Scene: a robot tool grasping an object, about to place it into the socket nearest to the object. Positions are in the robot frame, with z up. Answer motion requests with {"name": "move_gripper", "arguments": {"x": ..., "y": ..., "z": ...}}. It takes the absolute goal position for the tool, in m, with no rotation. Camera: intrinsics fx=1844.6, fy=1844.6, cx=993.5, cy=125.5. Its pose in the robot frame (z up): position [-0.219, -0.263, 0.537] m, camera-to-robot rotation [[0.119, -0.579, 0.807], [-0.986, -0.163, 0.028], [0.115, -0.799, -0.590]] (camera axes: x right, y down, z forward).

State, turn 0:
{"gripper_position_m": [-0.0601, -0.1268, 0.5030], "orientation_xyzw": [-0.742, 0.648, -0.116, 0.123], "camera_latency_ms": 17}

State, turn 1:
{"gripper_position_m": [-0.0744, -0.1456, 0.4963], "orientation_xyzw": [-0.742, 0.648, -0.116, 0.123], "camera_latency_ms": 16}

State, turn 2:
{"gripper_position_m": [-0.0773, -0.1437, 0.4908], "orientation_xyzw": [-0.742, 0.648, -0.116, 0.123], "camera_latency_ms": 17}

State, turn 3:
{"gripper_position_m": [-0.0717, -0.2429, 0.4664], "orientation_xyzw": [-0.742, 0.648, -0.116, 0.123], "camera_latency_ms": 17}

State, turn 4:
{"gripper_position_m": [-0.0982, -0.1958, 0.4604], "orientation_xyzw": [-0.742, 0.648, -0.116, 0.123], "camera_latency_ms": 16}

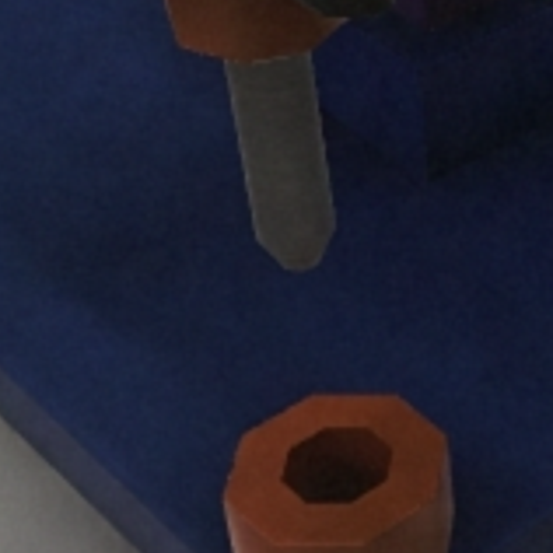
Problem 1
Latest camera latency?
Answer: 16 ms
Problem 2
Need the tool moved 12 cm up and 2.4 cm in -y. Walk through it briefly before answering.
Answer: Now at [-0.0982, -0.1958, 0.4604]
Move by [0.0000, -0.0240, 0.1200]
x: -0.0982 + 0.0000 = -0.0982
y: -0.1958 - 0.0240 = -0.2198
z: 0.4604 + 0.1200 = 0.5804
Final answer: {"name": "move_gripper", "arguments": {"x": -0.0982, "y": -0.2198, "z": 0.5804}}
